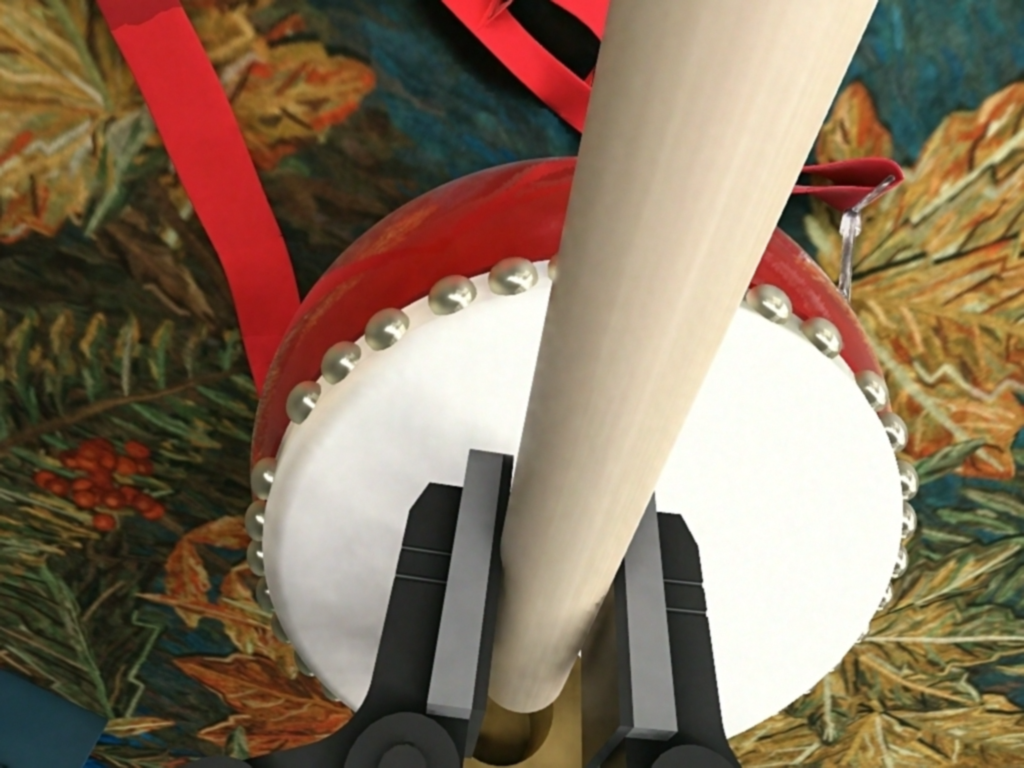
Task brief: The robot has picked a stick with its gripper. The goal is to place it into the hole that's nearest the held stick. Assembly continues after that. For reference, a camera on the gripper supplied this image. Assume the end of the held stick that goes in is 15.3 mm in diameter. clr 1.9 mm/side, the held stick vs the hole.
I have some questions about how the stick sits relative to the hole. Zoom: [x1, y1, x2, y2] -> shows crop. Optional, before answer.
[360, 418, 710, 768]
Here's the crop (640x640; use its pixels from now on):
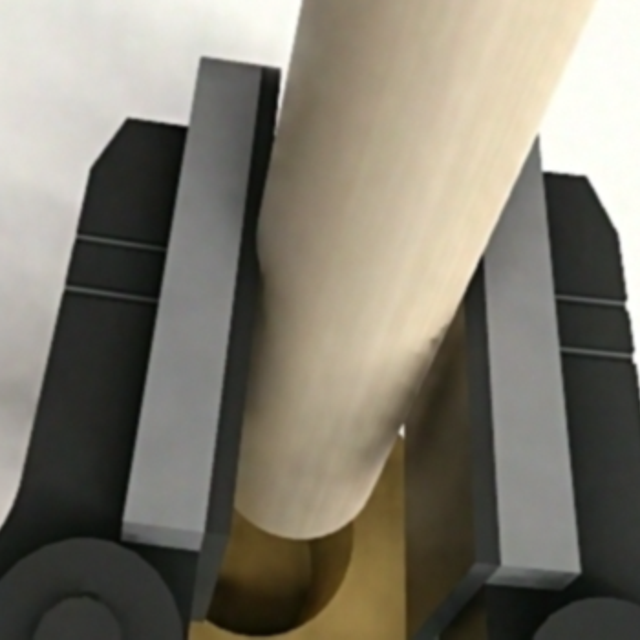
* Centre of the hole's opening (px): [256, 522]
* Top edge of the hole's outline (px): [257, 419]
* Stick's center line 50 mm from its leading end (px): [400, 131]
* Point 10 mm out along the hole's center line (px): [280, 495]
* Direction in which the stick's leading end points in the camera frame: [-0.13, 0.72, 0.69]
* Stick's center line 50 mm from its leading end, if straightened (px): [480, 232]
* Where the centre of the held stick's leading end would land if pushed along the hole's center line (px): [277, 480]
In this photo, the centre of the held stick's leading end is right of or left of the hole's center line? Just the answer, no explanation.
Right
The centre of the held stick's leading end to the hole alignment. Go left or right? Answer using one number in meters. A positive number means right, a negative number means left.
-0.002
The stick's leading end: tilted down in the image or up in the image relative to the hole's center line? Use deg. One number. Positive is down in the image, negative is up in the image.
8
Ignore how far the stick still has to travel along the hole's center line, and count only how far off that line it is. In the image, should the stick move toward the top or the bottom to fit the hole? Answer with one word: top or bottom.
bottom
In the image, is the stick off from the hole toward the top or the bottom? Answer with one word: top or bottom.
top
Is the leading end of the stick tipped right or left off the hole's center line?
Right
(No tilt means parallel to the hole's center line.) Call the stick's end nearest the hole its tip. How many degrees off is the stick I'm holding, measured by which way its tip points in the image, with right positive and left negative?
5°
